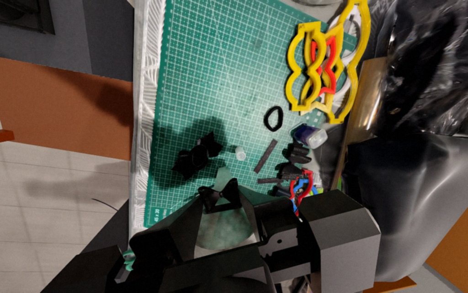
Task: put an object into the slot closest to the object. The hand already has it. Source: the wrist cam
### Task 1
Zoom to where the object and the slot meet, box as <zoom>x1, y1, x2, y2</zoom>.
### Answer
<zoom>150, 150, 250, 250</zoom>
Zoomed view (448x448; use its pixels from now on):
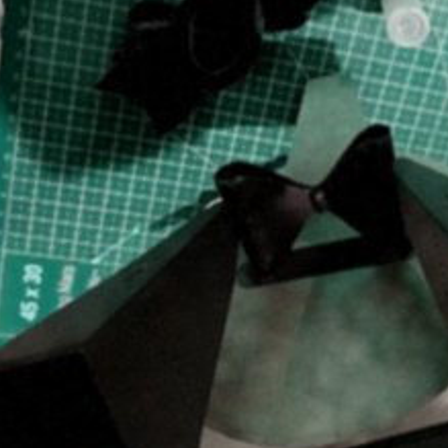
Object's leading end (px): (330, 253)

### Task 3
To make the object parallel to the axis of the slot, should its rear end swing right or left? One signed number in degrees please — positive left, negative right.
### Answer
-1
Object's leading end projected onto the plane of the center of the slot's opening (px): (331, 257)

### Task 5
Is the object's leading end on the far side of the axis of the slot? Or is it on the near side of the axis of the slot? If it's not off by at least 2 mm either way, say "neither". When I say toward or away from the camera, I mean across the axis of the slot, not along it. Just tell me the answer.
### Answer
neither
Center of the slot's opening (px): (331, 257)

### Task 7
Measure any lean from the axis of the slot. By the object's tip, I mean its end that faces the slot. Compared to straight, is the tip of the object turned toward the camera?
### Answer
Yes

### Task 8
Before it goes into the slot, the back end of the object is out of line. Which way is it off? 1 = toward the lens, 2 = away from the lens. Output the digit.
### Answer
2
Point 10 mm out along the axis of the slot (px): (324, 229)
